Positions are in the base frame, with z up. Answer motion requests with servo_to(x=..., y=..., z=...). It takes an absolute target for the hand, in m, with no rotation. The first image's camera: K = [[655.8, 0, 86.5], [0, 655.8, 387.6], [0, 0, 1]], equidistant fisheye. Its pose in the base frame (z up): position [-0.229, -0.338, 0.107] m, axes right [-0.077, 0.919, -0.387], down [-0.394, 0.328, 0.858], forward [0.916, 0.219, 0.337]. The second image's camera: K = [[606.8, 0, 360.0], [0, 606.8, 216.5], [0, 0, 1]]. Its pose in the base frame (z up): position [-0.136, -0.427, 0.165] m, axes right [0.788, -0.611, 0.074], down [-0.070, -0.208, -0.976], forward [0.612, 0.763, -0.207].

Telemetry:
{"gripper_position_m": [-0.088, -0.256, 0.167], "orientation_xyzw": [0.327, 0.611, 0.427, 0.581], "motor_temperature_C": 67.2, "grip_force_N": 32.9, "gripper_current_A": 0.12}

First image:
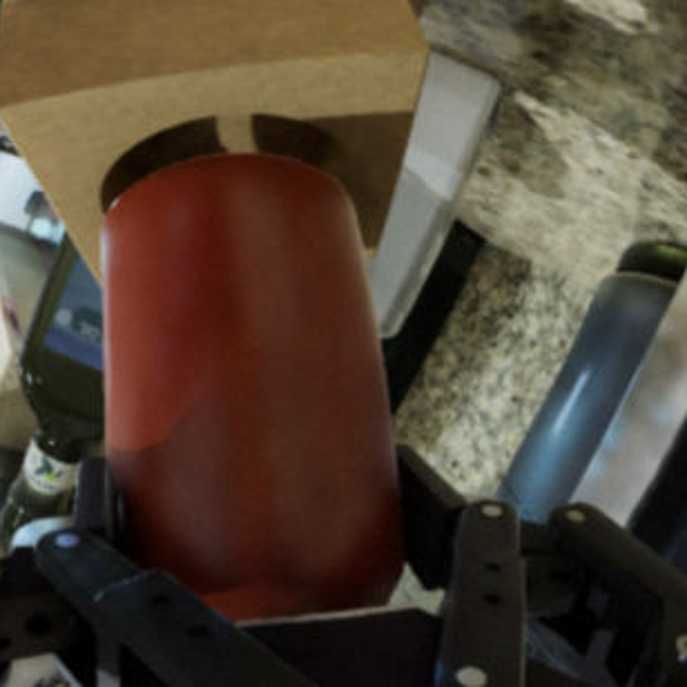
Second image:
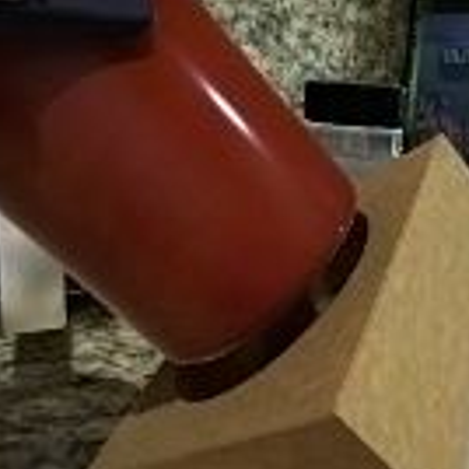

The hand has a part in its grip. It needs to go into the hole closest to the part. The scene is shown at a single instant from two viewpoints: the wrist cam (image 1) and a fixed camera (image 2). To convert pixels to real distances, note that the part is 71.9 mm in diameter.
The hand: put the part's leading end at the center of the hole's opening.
servo_to(x=-0.088, y=-0.259, z=0.160)
